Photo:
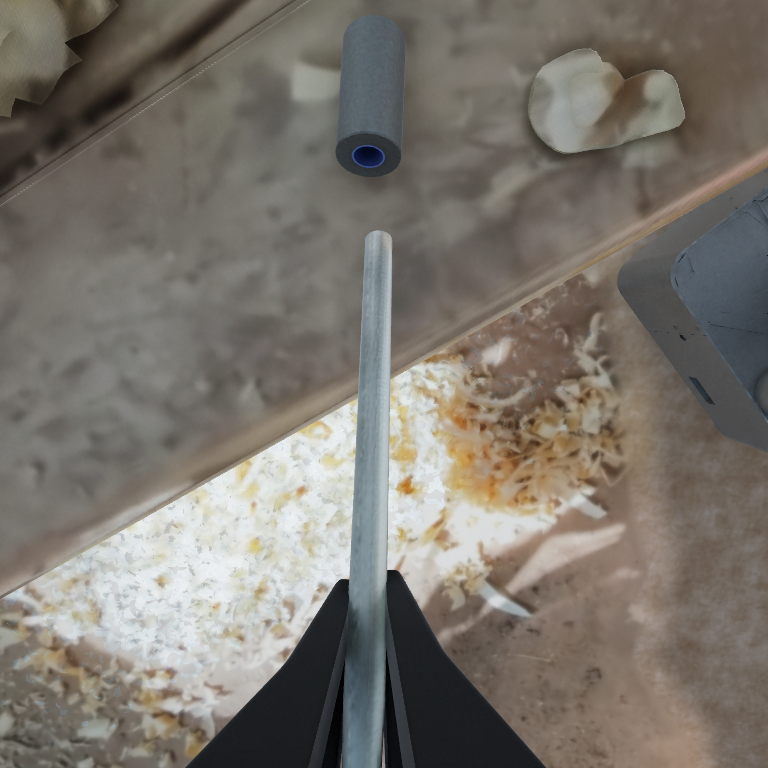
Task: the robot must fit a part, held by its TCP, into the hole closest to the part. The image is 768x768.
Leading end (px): (378, 238)
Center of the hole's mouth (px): (368, 156)
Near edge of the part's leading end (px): (379, 228)
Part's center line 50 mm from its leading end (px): (373, 383)
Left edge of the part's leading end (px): (365, 237)
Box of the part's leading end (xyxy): [365, 228, 392, 248]
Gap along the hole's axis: 27.9 mm
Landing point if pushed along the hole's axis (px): (382, 157)
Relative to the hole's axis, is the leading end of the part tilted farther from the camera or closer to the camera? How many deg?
Farther, 17 degrees
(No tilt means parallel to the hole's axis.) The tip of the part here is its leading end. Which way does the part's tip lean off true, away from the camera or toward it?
Away
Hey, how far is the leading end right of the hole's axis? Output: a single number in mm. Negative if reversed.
4.6
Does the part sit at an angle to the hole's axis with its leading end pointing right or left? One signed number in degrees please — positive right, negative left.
0
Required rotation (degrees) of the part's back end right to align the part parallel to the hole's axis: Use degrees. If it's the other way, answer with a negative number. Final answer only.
0
